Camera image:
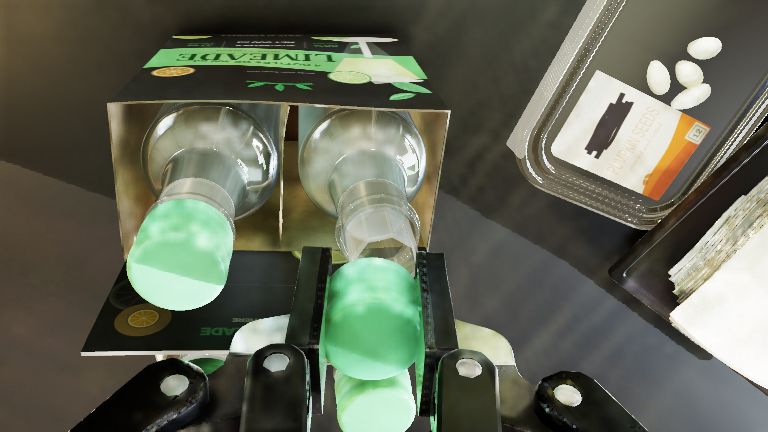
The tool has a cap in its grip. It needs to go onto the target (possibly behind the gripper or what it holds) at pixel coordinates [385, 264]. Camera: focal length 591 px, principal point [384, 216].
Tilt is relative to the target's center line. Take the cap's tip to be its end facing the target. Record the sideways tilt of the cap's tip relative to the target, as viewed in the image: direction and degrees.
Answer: Right, 6°
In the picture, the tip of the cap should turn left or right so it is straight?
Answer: left
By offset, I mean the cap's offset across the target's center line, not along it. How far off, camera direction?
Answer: 3.3 mm too far from the camera.
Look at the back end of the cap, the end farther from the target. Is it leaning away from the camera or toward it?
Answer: Toward it
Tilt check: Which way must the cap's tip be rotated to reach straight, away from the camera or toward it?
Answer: The tip must be rotated 2° toward the camera.
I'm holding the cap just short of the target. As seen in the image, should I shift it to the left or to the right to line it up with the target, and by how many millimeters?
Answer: To the right, 5.4 mm
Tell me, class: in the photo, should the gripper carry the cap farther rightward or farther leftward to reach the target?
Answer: It should carry it farther rightward.
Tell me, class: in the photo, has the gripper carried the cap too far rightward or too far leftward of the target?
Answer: It has carried it too far leftward.
